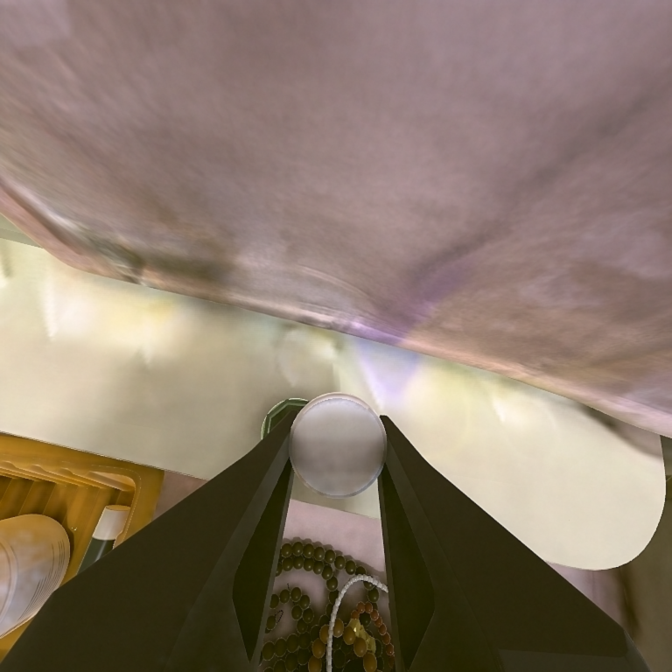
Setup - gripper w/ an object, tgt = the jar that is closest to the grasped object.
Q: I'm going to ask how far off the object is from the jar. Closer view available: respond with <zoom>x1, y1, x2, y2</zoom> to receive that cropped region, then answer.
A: <zoom>190, 330, 420, 560</zoom>
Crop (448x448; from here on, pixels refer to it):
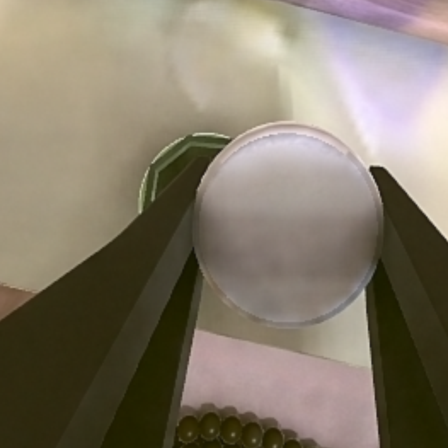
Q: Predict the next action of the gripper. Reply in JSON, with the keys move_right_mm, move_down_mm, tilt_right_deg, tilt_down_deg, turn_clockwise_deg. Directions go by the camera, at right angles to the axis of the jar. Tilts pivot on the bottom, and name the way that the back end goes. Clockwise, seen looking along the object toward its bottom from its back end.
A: {"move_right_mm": -15.0, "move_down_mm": -4.3, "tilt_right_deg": 7, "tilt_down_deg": -12, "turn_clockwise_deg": 0}
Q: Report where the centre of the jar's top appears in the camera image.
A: x=204, y=195
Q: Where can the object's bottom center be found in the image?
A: x=287, y=213
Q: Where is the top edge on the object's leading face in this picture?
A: x=287, y=121
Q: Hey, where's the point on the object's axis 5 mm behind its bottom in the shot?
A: x=287, y=218
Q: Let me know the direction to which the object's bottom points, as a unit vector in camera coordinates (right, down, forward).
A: [0.00, 0.18, 0.98]
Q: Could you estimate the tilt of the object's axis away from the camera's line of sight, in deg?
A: 10°
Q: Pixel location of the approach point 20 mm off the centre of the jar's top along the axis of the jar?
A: x=203, y=187
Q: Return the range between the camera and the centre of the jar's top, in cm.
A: 12.4 cm
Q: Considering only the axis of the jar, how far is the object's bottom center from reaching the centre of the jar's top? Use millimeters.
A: Can't tell exactly from nearly end-on: about 12 to 25 mm. A look from the side would settle it.
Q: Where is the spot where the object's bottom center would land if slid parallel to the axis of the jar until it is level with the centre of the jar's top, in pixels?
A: x=274, y=217
